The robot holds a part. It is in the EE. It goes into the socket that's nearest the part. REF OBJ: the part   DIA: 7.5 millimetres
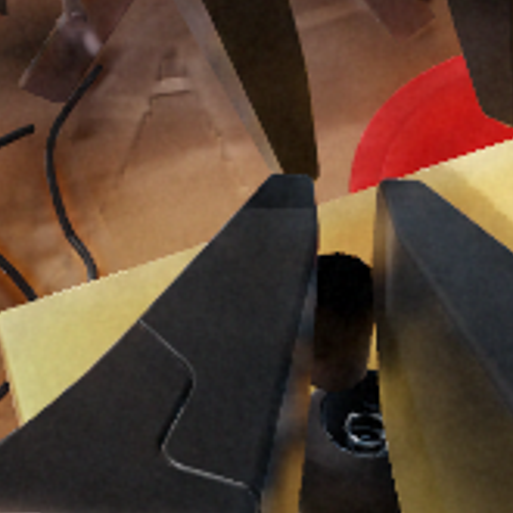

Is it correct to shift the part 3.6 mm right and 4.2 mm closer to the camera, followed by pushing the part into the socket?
Not yet. Swing the part's rear end 6° left and 5° farther from the camera, pivoting on its lower end. Then make that move, and guide it straight in.
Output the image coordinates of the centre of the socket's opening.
(368, 413)
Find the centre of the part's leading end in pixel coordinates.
(331, 361)
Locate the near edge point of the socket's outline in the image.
(370, 454)
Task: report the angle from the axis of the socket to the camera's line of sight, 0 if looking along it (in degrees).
38
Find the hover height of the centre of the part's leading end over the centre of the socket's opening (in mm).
2.7
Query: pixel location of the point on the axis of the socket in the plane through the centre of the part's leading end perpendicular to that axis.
(368, 395)
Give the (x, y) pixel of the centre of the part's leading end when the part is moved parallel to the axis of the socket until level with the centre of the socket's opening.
(331, 379)
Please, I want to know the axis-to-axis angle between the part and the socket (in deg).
8
